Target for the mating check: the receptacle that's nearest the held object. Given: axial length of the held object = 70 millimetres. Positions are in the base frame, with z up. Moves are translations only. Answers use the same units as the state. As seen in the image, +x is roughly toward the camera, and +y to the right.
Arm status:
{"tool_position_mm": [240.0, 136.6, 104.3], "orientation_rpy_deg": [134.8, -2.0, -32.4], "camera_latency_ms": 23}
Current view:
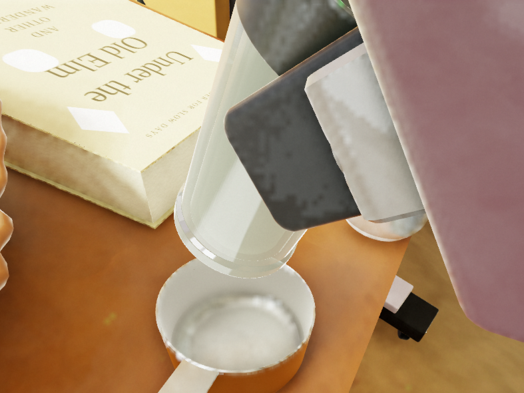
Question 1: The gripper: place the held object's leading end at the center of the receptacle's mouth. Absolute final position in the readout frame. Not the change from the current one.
[240.1, 136.7, 66.3]
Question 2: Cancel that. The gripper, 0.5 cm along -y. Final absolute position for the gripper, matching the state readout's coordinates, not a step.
[240.0, 131.6, 104.3]
